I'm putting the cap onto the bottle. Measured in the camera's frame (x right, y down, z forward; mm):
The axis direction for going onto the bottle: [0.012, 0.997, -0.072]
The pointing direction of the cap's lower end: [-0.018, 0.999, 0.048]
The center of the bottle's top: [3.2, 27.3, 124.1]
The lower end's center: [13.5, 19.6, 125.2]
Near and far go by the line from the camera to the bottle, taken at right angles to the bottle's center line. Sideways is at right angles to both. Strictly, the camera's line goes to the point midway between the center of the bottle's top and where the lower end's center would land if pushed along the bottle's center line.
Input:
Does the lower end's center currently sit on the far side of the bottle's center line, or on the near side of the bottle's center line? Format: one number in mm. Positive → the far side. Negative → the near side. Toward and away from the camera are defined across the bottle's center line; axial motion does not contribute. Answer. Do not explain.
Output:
+1.3
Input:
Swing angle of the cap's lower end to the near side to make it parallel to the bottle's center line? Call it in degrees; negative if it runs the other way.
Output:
+7
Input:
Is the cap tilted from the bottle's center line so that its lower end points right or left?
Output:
left
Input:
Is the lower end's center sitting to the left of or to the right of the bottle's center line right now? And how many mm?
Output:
10.3 mm right
